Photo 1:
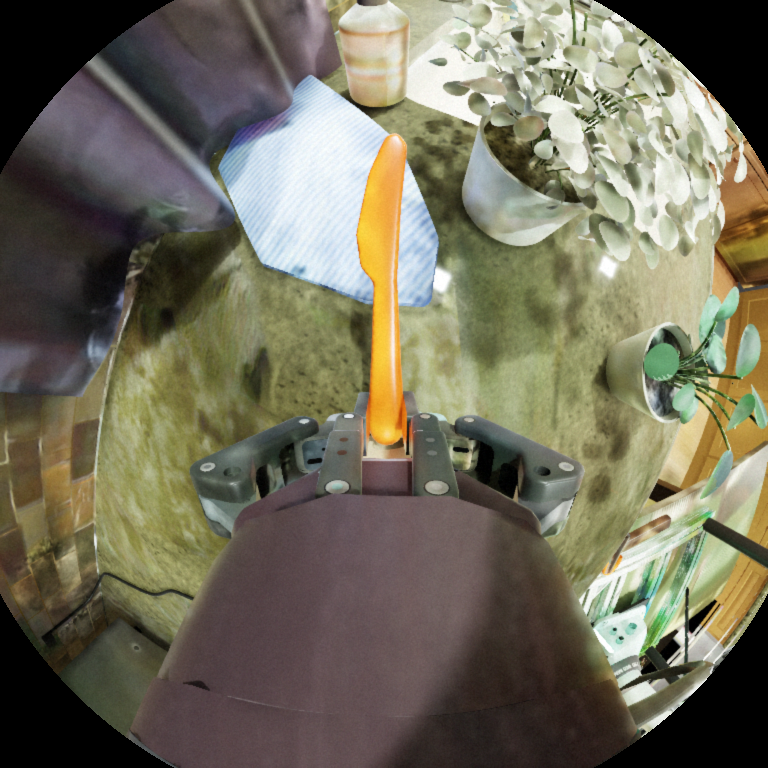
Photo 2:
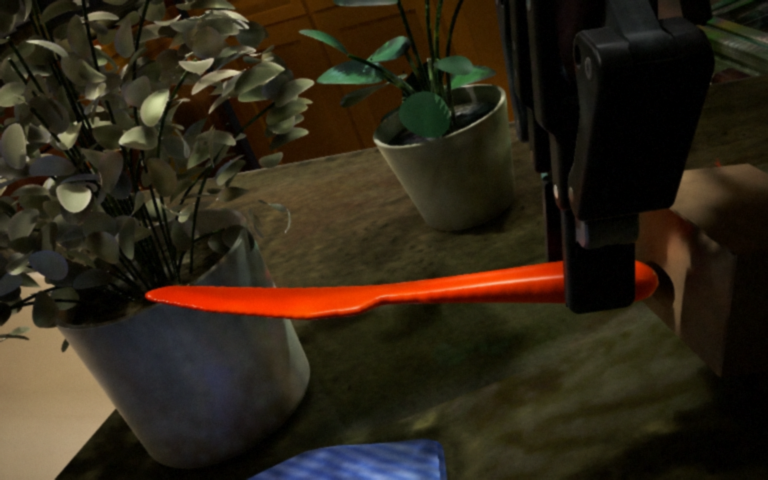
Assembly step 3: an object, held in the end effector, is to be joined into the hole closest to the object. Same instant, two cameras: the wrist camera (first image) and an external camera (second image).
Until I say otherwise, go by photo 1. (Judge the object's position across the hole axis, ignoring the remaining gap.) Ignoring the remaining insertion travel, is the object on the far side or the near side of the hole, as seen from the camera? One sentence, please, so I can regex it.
It is on the near side.
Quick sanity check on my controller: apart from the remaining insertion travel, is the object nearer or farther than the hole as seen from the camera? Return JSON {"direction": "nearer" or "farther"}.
{"direction": "nearer"}
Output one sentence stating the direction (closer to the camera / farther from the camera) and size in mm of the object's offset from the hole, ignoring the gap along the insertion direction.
The object is 3.1 mm closer to the camera.
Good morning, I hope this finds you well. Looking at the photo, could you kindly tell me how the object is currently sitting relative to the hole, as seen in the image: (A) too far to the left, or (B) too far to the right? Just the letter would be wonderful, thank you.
A
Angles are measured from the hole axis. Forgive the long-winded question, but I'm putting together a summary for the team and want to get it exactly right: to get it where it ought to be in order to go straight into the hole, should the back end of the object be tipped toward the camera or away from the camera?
Away
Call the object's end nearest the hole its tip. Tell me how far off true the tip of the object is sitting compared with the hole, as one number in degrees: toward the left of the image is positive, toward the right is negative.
5°
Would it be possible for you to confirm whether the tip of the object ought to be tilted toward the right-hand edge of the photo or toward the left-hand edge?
It ought to be tilted toward the right-hand edge.
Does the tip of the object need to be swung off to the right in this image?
Yes.
